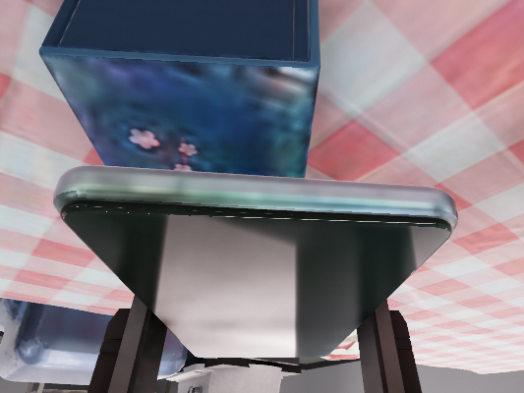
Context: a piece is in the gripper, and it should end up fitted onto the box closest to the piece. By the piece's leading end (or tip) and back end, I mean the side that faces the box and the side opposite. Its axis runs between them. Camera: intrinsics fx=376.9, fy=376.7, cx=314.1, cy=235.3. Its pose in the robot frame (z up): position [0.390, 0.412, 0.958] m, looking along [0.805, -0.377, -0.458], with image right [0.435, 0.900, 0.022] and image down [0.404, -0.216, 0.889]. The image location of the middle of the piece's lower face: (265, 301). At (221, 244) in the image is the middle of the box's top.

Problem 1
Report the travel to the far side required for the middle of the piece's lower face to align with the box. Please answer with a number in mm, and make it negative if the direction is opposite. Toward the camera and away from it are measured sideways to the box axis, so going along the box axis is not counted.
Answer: -2
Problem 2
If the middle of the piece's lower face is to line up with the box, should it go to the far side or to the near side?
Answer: Near side
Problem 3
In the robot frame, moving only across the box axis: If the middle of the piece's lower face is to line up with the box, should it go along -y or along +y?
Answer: -y
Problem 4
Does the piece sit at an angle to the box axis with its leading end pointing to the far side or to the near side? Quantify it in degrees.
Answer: Near side, 1°
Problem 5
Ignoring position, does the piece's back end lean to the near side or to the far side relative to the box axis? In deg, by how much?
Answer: Far side, 1°
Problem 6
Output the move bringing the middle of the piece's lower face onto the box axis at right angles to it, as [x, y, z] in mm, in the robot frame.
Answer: [-12.2, -12.6, 0.0]
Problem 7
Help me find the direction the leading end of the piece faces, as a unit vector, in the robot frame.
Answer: [-0.02, 0.01, -1.00]
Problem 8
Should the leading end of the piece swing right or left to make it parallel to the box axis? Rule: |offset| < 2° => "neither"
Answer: neither
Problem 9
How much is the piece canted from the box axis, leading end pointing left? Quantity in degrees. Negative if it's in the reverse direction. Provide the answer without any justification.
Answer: 0
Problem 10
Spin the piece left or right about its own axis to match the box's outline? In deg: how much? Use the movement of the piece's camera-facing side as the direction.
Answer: Left, 1°
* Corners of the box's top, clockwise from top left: (16, 47), (320, 71), (286, 306), (186, 305)
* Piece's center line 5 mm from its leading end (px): (264, 314)
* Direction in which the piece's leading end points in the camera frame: [-0.02, -0.90, 0.44]
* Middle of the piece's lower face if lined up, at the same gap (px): (215, 297)
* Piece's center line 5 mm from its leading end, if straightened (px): (264, 314)
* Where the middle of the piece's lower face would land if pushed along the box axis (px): (267, 249)
